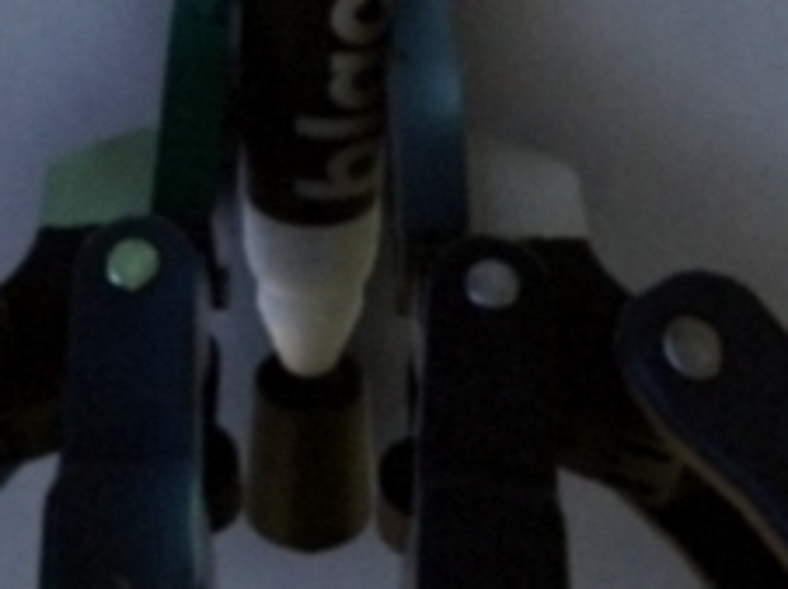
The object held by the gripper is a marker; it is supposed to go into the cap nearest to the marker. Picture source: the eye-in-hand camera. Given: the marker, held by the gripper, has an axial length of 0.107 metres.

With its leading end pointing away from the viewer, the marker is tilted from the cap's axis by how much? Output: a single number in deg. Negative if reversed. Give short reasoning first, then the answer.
If it were straight, the marker would be seen about 53° from end-on
It's seen about 48° from end-on
Its rear end leans 53 - 48 = 5° toward the viewer, so its leading end points away from the viewer
Answer: 5
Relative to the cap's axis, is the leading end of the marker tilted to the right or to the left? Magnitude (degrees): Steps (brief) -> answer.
Leading end at (308, 355)
50 mm back along its center line: (313, 40)
If it were straight, that would be at (312, 28)
The difference has a component of 1.2 px to the right
At about 7.99 px/mm, that's 1.2 / 7.99 = 0.2 mm
Its rear end leans asin(0.2 / 50) = 0° that way
Answer: 0 degrees
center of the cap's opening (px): (309, 378)
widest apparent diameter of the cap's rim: 103 px
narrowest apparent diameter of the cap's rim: 66 px
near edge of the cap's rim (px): (308, 413)
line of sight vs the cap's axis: 52 degrees
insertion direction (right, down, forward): [0.01, 0.93, 0.36]
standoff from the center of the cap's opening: 2.7 mm
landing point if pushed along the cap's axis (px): (308, 371)
